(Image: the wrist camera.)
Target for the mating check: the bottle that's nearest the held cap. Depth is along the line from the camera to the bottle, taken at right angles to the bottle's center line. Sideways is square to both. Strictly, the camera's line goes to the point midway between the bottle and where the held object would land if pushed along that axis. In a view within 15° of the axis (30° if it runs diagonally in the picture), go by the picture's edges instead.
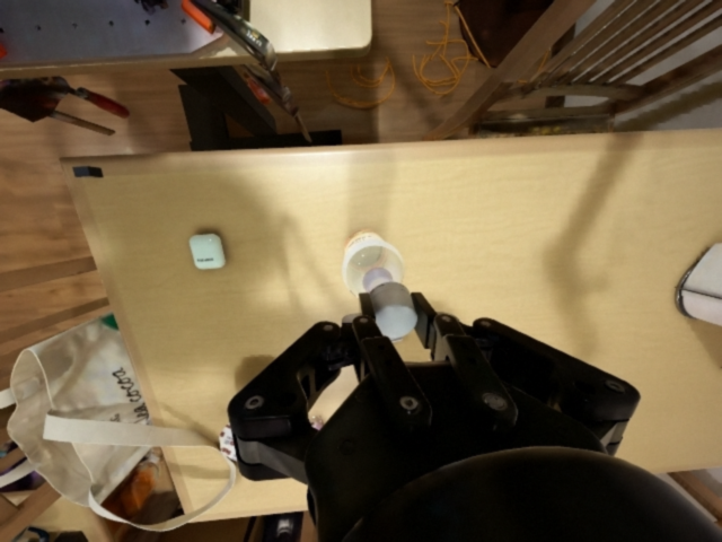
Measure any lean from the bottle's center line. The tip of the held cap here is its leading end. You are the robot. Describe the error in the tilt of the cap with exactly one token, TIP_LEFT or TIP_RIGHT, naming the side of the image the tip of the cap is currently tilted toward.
TIP_RIGHT
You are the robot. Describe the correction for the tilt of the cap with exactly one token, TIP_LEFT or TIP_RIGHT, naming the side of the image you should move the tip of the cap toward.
TIP_LEFT
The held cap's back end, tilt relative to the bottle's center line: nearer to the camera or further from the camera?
Further
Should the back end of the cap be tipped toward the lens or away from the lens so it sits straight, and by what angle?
Toward the lens, 14.4°
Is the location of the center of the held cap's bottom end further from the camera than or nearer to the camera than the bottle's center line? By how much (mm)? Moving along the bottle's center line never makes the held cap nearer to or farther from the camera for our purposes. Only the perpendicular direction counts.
Nearer, 0.6 mm
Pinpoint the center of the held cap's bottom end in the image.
x=388, y=299
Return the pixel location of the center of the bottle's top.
x=381, y=290
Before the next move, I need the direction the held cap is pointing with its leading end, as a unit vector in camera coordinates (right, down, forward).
[-0.06, -0.51, 0.86]
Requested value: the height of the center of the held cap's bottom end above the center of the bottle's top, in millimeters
22.2 mm
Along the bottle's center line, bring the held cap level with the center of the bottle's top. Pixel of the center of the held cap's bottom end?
x=383, y=289
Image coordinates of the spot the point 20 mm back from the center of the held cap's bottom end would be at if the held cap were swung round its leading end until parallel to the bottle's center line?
x=393, y=311
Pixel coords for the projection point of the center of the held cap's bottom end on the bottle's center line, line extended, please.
x=386, y=301
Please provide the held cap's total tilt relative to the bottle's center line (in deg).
15.5°
